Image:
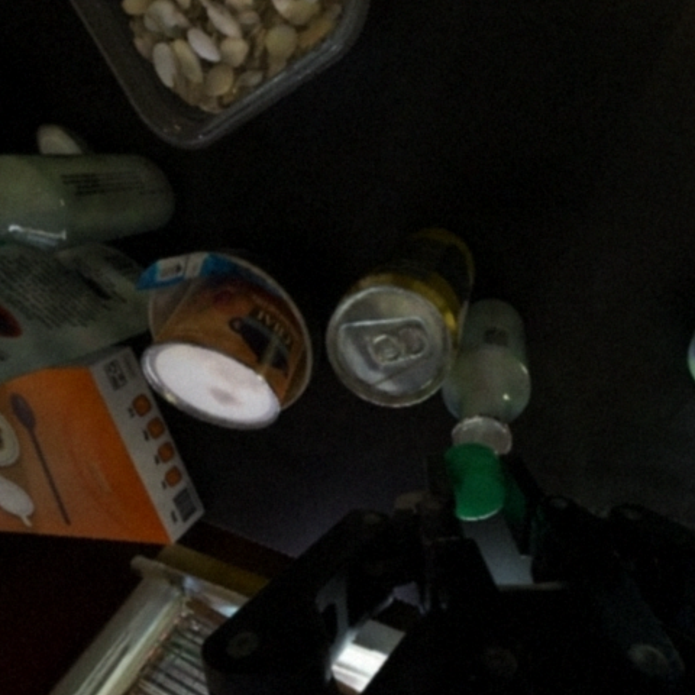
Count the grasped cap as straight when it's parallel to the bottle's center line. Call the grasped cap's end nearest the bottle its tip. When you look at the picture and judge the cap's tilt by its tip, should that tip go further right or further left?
The tip should go further right.
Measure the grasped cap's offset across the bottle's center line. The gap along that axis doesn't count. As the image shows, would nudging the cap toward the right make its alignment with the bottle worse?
No
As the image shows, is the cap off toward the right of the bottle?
No
